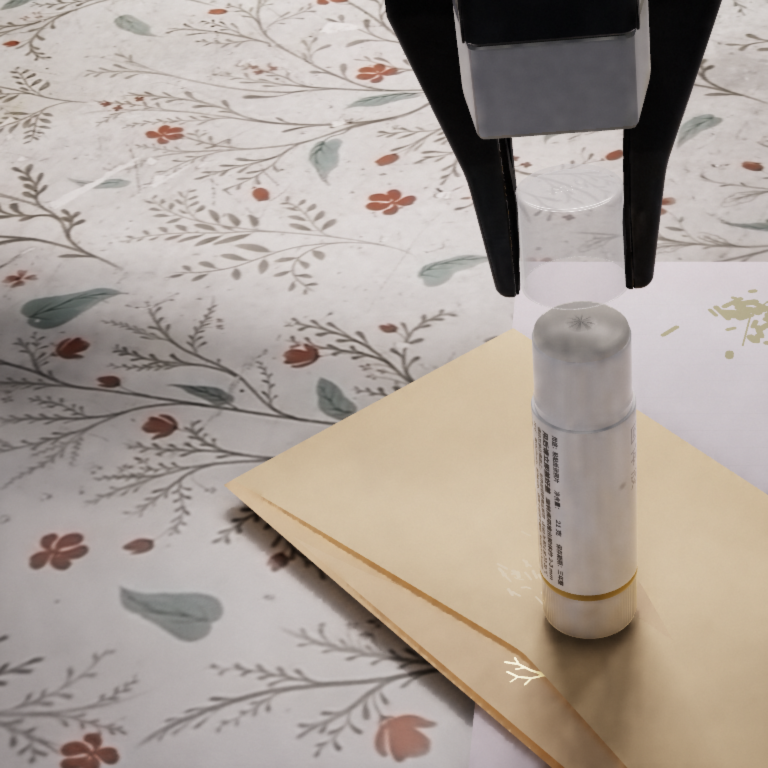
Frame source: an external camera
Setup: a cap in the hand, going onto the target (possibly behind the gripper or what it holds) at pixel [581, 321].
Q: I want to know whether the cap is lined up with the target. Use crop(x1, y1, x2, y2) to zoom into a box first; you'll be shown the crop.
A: crop(460, 120, 700, 360)
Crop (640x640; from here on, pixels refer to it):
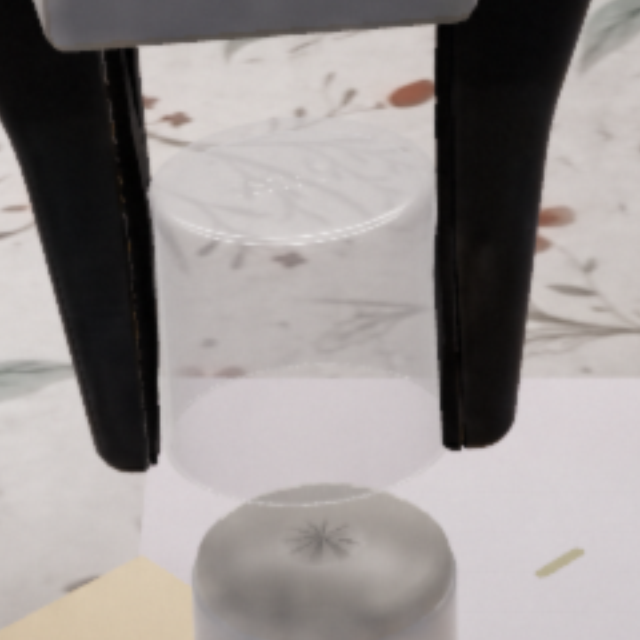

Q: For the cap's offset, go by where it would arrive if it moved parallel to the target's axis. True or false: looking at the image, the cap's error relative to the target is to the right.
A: False

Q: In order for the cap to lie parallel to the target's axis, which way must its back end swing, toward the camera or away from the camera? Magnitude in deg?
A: 5° toward

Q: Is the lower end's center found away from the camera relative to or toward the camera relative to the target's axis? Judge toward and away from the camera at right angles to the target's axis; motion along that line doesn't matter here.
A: away

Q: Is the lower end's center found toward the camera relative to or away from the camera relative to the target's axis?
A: away

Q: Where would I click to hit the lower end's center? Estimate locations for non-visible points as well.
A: (309, 433)

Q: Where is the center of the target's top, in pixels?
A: (322, 536)

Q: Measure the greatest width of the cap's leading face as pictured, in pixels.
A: 294

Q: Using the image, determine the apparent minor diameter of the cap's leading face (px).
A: 143

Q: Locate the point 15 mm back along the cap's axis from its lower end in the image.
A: (298, 283)

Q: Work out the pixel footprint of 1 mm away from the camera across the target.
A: 6.6

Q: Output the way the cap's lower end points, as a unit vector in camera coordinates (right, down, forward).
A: [0.11, 0.84, 0.52]

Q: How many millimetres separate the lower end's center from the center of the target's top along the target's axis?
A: 5 mm

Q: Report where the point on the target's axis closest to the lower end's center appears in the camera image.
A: (321, 490)

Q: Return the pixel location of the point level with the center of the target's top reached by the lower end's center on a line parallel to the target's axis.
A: (310, 479)
